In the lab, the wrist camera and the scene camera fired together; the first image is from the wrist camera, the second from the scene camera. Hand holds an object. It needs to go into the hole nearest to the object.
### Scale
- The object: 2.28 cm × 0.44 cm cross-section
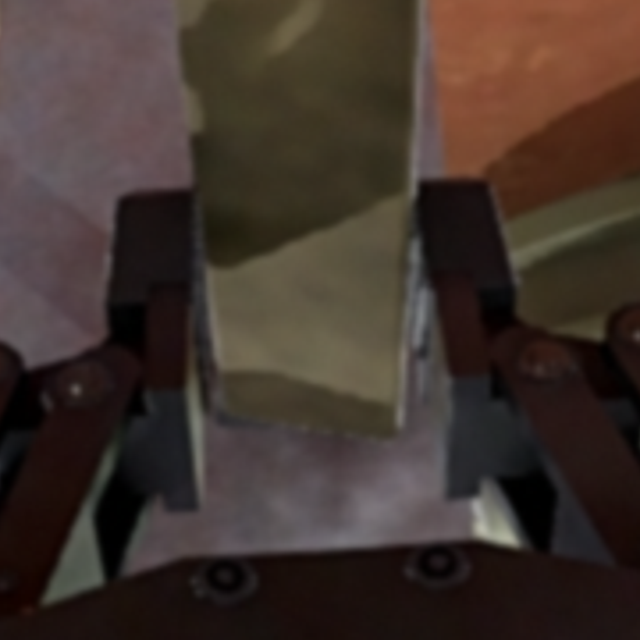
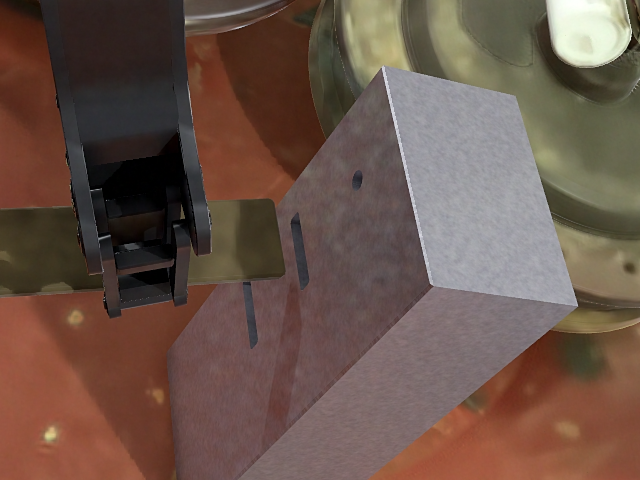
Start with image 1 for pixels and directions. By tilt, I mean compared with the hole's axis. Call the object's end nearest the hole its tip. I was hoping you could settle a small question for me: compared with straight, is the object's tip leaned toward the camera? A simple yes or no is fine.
Yes
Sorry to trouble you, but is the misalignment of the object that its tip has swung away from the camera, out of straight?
No
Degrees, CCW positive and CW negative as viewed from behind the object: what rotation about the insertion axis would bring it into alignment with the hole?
14°
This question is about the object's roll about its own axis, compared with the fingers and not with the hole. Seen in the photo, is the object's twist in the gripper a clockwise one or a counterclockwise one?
It's a clockwise twist.
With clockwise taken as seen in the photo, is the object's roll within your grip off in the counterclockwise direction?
No
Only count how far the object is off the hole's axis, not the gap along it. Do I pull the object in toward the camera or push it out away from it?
Push it out away from the camera, 4.0 mm.
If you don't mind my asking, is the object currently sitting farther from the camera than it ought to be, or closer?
closer
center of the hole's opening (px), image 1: (303, 408)
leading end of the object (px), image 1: (311, 417)
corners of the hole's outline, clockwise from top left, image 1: (213, 388), (391, 388), (393, 426), (214, 427)
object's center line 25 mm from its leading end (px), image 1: (308, 314)
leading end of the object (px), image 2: (278, 238)
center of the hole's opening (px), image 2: (299, 250)
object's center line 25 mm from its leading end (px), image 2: (191, 242)
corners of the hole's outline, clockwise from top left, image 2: (298, 210), (309, 282), (301, 292), (290, 221)
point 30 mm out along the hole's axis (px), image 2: (201, 236)
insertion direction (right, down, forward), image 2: [0.88, 0.13, 0.45]
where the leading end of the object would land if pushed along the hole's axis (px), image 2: (306, 242)
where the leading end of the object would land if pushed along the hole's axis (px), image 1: (305, 438)
